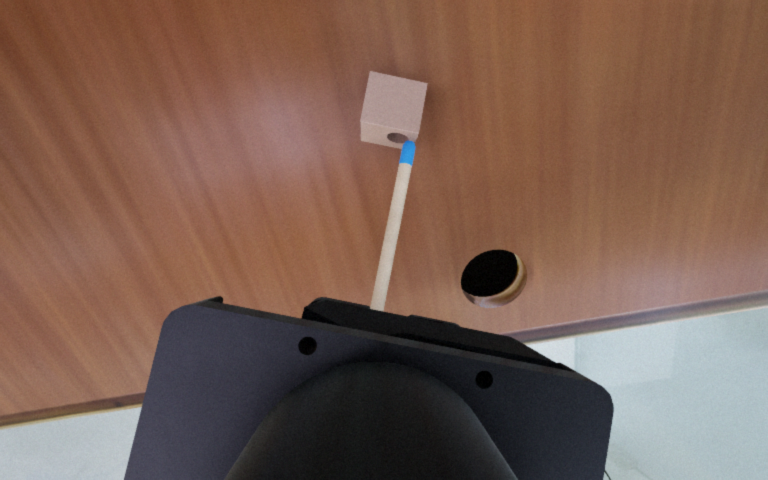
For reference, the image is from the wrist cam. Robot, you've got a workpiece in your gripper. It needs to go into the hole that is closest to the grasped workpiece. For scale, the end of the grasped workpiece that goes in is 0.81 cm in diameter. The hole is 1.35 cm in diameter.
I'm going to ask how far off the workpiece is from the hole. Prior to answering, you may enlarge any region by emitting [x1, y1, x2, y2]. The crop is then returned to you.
[360, 110, 460, 210]
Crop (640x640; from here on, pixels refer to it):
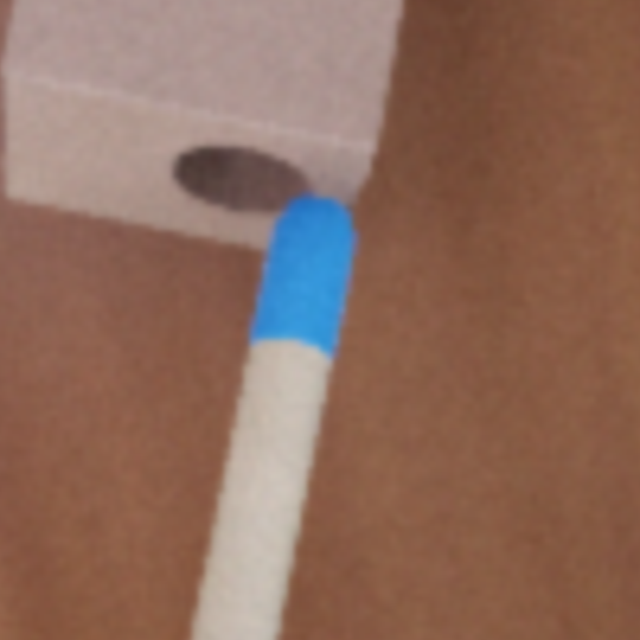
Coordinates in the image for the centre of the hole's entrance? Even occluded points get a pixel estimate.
(241, 180)
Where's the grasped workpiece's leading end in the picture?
(319, 211)
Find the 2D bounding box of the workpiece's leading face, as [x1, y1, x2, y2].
[282, 192, 355, 229]
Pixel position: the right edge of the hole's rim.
(312, 193)
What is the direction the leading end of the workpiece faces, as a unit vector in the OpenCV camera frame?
[0.20, -0.97, 0.12]
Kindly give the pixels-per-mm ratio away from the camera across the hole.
4.8
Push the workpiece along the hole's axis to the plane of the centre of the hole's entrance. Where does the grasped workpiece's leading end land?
(321, 196)
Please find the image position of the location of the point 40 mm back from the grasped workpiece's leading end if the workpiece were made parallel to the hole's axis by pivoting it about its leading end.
(246, 621)
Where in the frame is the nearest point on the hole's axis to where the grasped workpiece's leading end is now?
(239, 195)
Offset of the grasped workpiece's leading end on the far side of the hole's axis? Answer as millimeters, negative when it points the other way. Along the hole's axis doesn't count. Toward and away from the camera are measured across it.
0.3
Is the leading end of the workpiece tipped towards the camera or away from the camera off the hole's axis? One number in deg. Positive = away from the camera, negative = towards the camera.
1
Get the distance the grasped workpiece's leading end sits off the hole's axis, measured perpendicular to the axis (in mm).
7.7 mm
